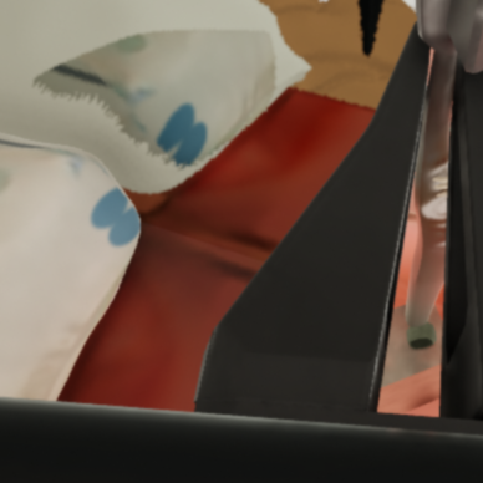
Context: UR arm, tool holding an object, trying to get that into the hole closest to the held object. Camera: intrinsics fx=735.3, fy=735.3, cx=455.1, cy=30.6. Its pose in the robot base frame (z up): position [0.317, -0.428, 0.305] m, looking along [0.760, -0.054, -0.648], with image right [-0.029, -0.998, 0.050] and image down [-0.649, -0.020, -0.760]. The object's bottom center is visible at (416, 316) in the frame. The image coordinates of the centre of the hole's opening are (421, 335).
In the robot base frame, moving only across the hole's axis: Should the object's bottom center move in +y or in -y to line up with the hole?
-y
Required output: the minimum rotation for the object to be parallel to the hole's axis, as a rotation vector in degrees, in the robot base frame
[-2, 12, 0]
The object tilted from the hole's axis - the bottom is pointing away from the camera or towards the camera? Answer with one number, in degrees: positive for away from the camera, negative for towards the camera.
+12
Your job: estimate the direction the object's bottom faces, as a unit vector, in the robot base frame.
[0.21, 0.04, -0.98]
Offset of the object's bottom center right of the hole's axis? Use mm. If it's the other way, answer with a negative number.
-1.9
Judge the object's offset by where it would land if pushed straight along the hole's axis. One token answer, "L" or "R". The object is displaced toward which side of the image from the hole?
L
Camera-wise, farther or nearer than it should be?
Farther
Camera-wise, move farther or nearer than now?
Nearer
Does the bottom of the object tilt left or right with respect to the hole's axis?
Left
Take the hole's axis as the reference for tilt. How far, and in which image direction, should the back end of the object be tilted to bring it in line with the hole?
3° to the left
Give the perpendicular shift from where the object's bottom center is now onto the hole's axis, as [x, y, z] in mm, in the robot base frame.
[-3.4, -1.8, 0.0]
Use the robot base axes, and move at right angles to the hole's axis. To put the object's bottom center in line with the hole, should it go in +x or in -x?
-x
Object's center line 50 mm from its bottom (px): (425, 267)
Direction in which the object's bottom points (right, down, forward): [-0.09, 0.60, 0.79]
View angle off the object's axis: 16 degrees
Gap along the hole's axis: 6.9 mm
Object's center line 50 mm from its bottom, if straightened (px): (419, 233)
